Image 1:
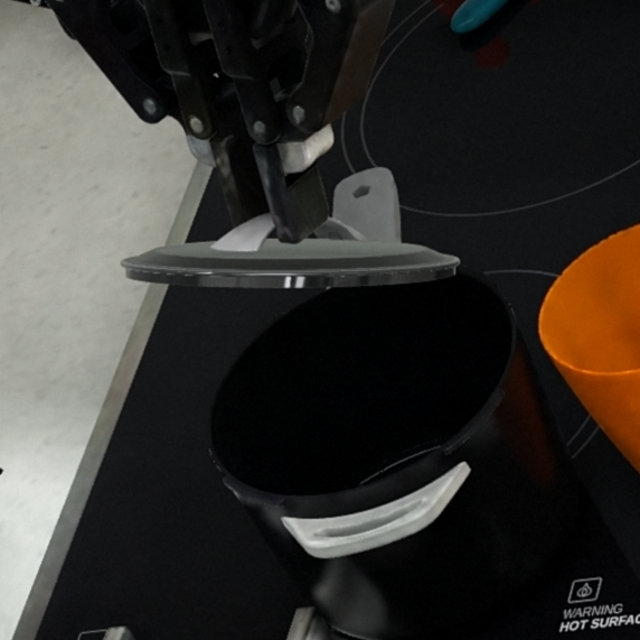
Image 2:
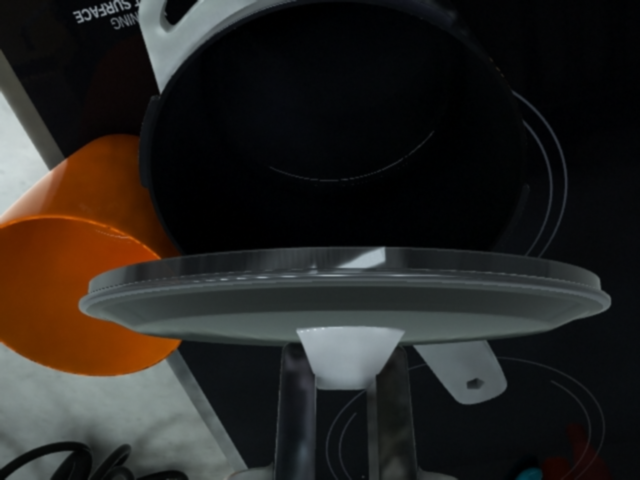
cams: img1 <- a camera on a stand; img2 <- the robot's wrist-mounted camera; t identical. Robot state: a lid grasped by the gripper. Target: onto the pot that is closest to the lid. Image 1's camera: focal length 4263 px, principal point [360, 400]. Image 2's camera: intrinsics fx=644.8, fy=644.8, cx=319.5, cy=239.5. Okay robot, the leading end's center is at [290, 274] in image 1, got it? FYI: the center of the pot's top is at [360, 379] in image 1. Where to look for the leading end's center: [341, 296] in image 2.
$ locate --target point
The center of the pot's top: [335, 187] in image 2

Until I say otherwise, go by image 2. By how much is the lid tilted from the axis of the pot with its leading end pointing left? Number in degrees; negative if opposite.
-1
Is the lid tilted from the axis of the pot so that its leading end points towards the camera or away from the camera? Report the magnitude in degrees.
39° towards
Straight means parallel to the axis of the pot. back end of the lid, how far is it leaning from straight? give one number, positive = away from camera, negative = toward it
+39°
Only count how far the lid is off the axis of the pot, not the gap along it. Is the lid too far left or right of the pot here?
right
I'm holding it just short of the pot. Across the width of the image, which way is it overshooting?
To the right.
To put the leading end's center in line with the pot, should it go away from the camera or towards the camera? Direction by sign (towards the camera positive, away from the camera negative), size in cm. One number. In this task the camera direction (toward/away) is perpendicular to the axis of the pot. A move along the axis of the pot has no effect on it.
-0.6
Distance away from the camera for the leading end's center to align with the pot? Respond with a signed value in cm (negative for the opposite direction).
0.6
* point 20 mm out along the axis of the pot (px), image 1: [338, 336]
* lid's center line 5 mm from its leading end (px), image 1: [289, 259]
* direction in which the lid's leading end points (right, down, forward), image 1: [0.00, 0.99, 0.11]
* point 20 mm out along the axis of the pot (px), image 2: [336, 227]
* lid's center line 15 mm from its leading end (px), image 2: [341, 362]
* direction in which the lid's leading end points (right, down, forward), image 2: [0.00, -0.98, 0.22]
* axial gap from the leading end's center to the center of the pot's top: 5.5 cm
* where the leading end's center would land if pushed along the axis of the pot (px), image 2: [337, 170]
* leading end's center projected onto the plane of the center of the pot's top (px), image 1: [351, 391]
